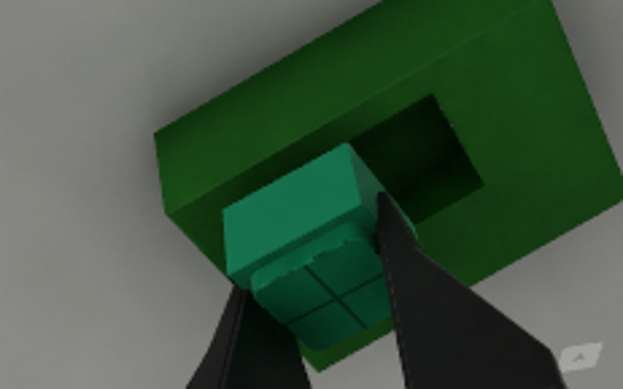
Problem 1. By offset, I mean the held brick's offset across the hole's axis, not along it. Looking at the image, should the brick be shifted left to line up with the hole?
No

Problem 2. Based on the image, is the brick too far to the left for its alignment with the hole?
Yes

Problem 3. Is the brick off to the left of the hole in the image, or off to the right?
It's off to the left.

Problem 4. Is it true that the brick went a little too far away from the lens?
No

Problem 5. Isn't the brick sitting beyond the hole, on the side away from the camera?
No

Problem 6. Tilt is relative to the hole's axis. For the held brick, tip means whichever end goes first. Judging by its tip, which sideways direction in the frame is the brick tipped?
Right

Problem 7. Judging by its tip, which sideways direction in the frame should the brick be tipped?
Left

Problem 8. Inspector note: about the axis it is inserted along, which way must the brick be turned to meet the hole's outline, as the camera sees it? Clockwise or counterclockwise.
clockwise

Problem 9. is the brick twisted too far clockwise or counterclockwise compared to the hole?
counterclockwise

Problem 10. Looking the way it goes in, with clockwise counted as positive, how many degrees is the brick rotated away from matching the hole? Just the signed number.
-3
